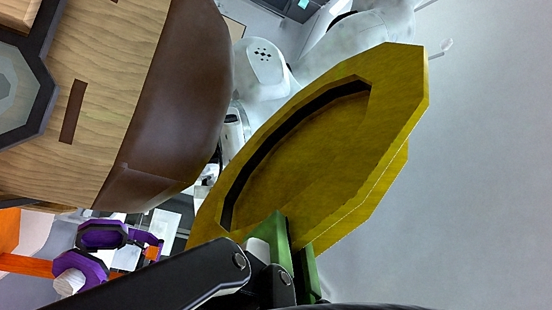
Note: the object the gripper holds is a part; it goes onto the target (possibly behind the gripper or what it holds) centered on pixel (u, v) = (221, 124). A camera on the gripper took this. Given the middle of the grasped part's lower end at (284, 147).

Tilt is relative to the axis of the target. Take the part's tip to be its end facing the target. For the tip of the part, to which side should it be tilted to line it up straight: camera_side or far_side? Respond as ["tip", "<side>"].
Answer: ["tip", "far_side"]
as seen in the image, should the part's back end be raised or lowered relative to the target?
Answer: it should be raised.
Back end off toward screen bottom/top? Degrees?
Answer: Toward screen bottom, 25°
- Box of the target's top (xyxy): [208, 81, 236, 161]
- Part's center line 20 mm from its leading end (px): (302, 165)
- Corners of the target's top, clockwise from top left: (236, 81), (213, 158), (208, 161), (227, 97)
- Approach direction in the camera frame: [-0.91, -0.29, -0.29]
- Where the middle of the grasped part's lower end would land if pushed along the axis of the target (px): (221, 125)
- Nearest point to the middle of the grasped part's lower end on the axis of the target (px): (284, 146)
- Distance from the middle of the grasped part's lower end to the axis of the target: 0.7 mm
